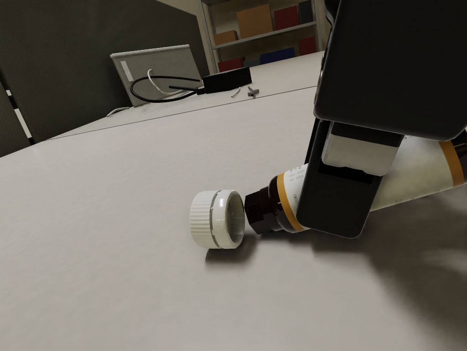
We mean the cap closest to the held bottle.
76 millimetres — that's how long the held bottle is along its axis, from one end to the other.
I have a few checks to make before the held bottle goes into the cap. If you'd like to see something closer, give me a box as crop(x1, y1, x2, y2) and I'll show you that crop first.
crop(220, 180, 330, 290)
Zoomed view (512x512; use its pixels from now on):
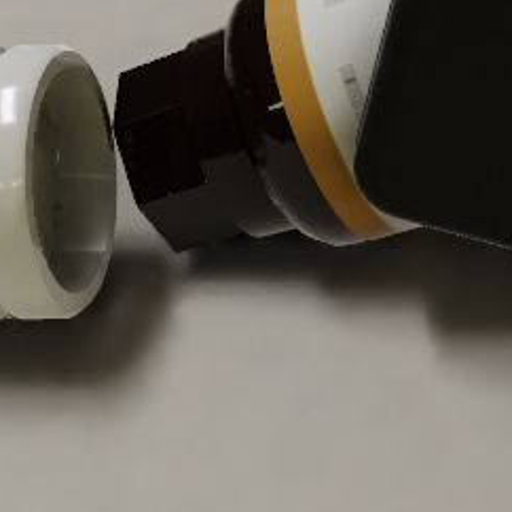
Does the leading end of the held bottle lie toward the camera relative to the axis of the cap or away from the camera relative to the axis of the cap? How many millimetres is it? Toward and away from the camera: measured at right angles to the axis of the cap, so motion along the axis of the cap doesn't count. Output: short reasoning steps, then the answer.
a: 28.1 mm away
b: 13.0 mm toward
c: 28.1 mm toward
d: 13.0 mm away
Leading end at x=162, y=159, cap at x=74, y=179
Gap along the axis ≈ 3.6 mm
Pushed straight in, it lands at x=125, y=160
Its miss has a component of 50.7 px away from the camera
Scale that way ≈ 3.89 px/mm
Offset = 50.7 / 3.89 = 13.0 mm
So: d
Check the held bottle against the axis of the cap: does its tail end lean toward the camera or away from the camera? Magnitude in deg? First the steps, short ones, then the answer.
If it were straight, the held bottle would be seen about 73° from end-on
It's seen about 66° from end-on
Its tail end leans 73 - 66 = 7° toward the camera, so its leading end points away from the camera
So: toward, 7°
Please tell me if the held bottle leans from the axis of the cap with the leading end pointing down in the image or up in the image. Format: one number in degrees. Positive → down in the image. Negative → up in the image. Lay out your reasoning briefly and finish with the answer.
Leading end at x=162, y=159
10 mm back along its center line: x=260, y=126
If it were straight, that would be at x=269, y=156
The difference has a component of 29.9 px up in the image
At about 11.42 px/mm, that's 29.9 / 11.42 = 2.6 mm
Its tail end leans asin(2.6 / 10) = 15° that way, so its leading end points down in the image
So: +15
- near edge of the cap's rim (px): x=31, y=181
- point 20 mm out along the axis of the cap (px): x=313, y=173
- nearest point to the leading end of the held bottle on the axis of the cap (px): x=115, y=178
